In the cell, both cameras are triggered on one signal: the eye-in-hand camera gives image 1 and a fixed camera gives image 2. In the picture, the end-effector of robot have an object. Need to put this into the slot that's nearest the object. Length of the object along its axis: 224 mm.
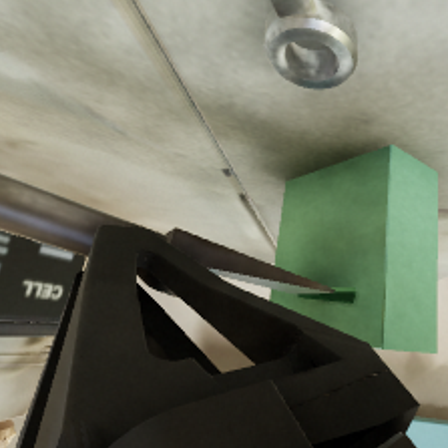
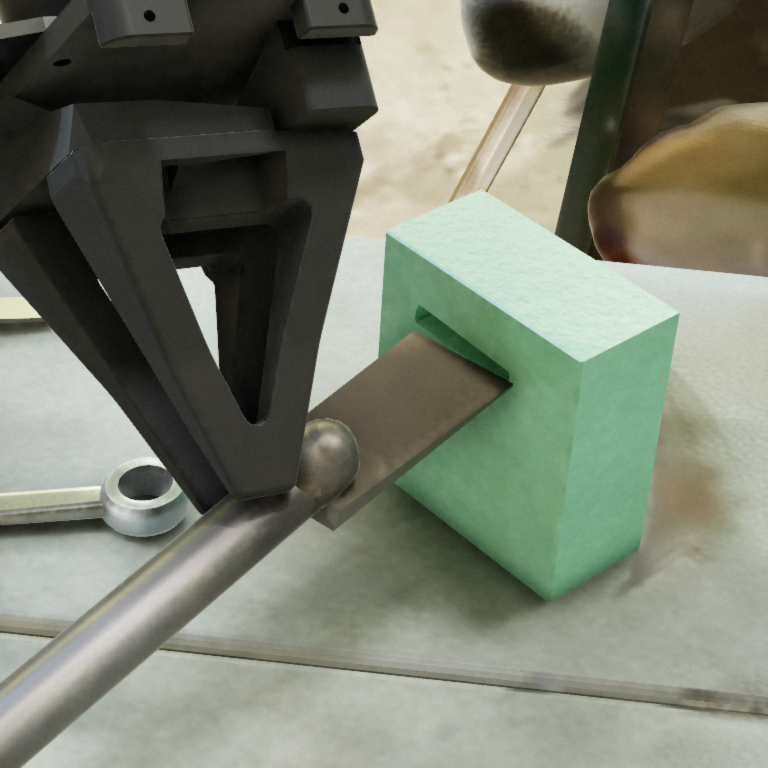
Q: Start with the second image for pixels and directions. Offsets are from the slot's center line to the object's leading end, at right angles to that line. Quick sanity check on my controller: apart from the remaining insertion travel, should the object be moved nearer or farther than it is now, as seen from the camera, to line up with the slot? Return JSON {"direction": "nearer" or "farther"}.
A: {"direction": "farther"}
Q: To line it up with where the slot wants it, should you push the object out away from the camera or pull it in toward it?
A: Push out
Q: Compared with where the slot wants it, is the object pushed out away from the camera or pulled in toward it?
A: Pulled in
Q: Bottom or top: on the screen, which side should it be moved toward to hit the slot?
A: top
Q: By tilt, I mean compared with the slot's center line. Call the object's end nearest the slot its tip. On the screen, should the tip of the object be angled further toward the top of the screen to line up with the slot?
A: No
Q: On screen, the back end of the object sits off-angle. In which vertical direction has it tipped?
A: Down
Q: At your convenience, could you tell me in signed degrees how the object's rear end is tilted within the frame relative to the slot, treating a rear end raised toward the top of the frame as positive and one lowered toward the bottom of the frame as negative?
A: -11°
